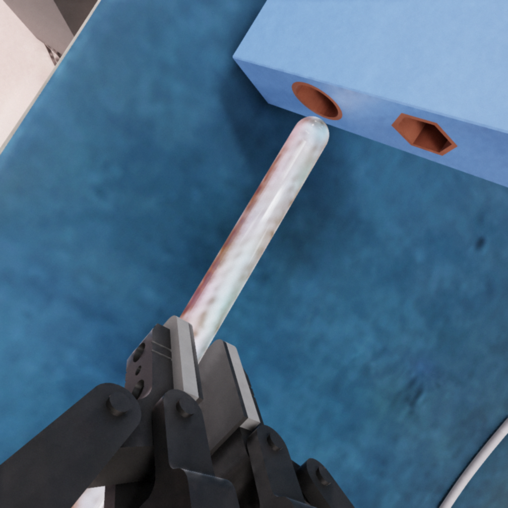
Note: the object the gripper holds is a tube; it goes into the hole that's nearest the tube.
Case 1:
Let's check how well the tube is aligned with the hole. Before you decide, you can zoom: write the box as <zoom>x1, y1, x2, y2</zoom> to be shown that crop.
<zoom>220, 30, 430, 240</zoom>
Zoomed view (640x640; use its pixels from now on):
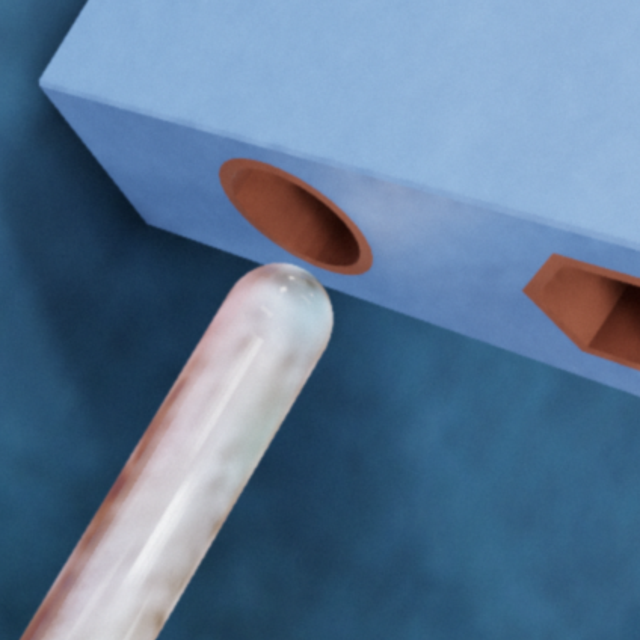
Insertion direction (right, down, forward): [0.54, -0.84, -0.06]
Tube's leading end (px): [302, 277]
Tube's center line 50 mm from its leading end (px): [121, 582]
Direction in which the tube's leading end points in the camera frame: [0.50, -0.85, 0.14]
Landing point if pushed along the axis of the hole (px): [327, 239]
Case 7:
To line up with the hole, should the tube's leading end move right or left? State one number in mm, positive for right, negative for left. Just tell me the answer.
-5
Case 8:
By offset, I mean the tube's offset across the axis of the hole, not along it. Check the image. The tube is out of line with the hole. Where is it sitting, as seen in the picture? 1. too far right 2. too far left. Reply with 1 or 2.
1
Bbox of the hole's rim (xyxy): [231, 168, 359, 266]
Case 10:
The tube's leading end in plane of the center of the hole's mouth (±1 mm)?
No
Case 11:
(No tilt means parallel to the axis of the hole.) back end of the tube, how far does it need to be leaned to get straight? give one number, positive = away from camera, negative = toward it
+11°
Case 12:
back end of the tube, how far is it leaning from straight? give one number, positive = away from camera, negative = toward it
-11°
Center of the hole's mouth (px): [295, 219]
